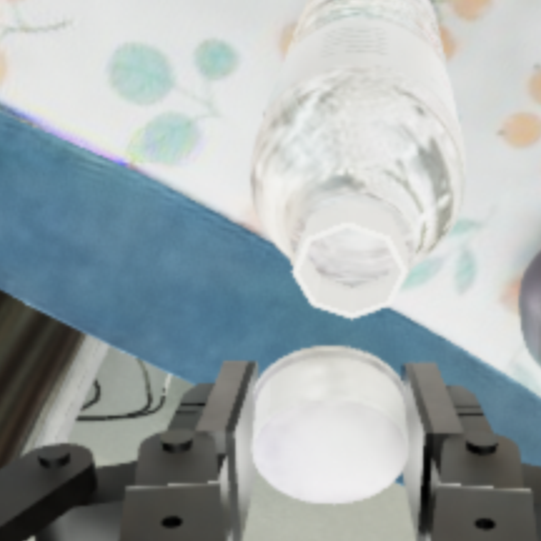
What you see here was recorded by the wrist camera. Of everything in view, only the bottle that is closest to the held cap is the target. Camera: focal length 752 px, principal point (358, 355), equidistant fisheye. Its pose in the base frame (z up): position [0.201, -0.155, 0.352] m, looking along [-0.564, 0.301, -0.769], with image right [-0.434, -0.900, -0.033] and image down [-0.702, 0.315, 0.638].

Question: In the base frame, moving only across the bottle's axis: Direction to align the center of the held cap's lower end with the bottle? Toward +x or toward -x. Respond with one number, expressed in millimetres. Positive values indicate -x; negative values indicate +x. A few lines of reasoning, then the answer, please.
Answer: Move to the right ≈ 1.8 mm, along [-0.51, -0.86, 0.00]
Move further from the camera ≈ -12.0 mm, along [-0.86, 0.51, 0.00]
x: 1.8 × -0.51 + -12.0 × -0.86 = 9.4 mm
Answer: -9.4
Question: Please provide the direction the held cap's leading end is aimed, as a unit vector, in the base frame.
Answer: [0.03, 0.05, -1.00]
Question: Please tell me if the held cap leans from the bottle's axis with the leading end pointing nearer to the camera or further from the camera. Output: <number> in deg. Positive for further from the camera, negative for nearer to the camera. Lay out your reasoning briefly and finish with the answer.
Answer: If it were straight, the held cap would be seen about 44° from end-on
It's seen about 43° from end-on
Its tail end leans 44 - 43 = 1° nearer to the camera, so its leading end points further from the camera
Answer: 1
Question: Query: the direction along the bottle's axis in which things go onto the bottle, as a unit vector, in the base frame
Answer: [0.00, 0.00, -1.00]
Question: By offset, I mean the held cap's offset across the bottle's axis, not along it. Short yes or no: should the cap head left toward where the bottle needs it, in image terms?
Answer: No
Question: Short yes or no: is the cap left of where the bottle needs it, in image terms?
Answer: Yes
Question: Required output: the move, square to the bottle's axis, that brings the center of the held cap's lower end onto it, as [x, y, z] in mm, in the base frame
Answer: [9.5, -7.7, 0.0]
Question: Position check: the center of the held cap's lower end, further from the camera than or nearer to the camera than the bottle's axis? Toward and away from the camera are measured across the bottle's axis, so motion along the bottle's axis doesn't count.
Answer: further
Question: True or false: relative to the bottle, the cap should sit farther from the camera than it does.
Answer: False
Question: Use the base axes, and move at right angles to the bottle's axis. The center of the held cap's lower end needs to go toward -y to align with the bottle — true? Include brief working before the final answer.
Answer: Move to the right ≈ 1.8 mm, along [-0.51, -0.86, 0.00]
Move further from the camera ≈ -12.0 mm, along [-0.86, 0.51, 0.00]
y: 1.8 × -0.86 + -12.0 × 0.51 = -7.7 mm
Answer: yes
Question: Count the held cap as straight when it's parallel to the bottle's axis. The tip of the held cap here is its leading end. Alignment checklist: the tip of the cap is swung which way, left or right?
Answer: left
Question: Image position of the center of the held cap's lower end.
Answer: (330, 405)
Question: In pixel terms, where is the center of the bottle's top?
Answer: (349, 272)
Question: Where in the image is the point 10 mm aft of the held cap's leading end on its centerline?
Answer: (329, 441)
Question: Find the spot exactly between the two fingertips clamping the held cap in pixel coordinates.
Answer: (329, 417)
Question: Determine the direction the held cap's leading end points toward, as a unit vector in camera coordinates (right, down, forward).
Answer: [-0.03, -0.64, 0.77]
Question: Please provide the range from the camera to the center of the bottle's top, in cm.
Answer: 16.9 cm
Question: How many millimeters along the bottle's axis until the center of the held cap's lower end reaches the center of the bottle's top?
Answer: 30.9 mm
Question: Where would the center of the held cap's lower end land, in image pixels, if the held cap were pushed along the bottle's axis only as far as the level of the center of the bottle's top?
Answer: (338, 314)
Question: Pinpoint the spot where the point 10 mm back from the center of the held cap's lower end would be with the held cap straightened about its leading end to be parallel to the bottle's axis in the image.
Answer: (326, 441)
